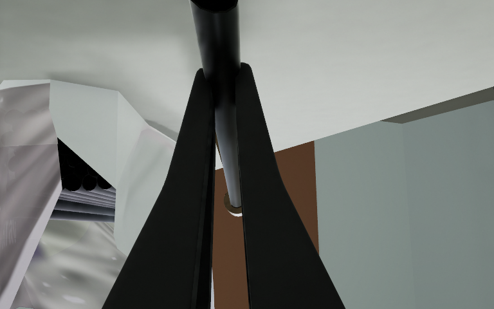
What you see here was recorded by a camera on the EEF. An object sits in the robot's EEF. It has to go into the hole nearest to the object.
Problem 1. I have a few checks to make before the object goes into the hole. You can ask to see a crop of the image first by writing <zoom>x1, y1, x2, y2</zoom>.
<zoom>170, 150, 270, 250</zoom>
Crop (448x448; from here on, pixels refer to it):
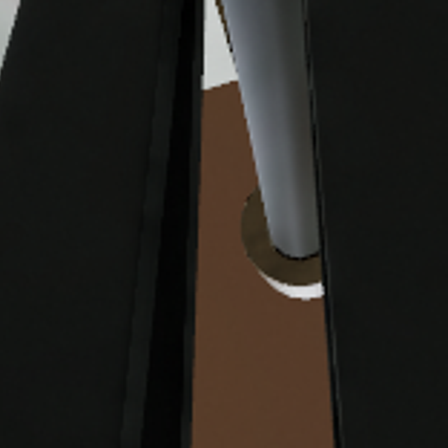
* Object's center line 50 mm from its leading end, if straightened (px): (292, 202)
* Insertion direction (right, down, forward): [0.00, 0.16, 0.99]
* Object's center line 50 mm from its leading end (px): (292, 164)

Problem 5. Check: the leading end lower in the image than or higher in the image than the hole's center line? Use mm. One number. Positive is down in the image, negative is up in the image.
0.5
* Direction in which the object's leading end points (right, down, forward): [0.00, 0.25, 0.97]
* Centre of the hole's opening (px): (299, 226)
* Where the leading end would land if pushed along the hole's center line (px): (300, 229)

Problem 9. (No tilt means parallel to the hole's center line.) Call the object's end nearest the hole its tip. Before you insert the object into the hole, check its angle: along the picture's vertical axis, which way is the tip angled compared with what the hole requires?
Down
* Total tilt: 5°
